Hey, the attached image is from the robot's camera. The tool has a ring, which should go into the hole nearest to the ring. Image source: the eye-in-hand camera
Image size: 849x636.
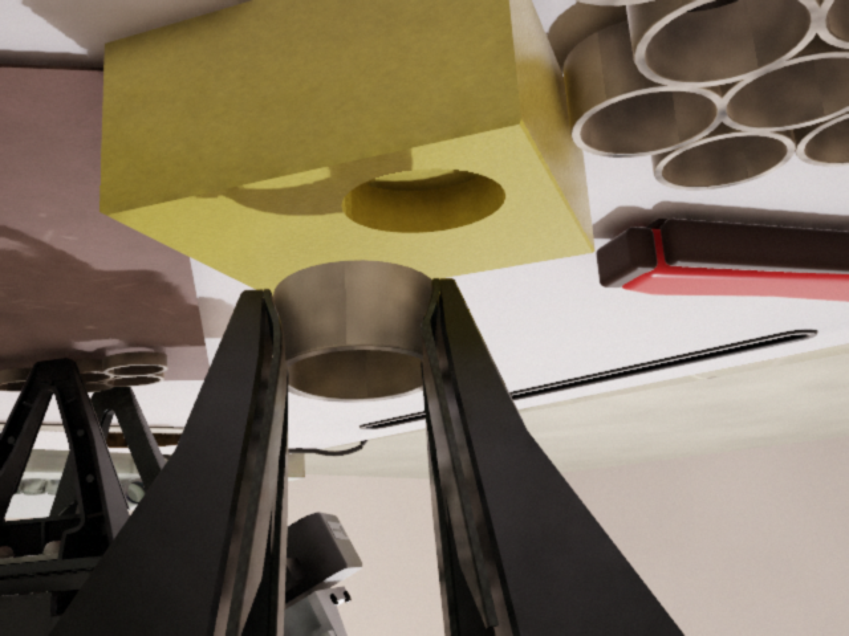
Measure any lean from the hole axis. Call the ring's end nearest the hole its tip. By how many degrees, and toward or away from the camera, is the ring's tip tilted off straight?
8 degrees, away from the camera.

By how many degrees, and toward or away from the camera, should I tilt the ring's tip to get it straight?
8 degrees, toward the camera.
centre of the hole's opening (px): x=423, y=203
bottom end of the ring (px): x=356, y=296
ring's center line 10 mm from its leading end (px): x=358, y=357
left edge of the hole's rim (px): x=341, y=208
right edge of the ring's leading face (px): x=438, y=293
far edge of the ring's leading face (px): x=361, y=328
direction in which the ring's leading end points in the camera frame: [-0.05, -0.92, 0.39]
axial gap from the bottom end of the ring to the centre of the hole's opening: 14.9 mm
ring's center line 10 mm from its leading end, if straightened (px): x=359, y=359
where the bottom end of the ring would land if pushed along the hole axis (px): x=352, y=207
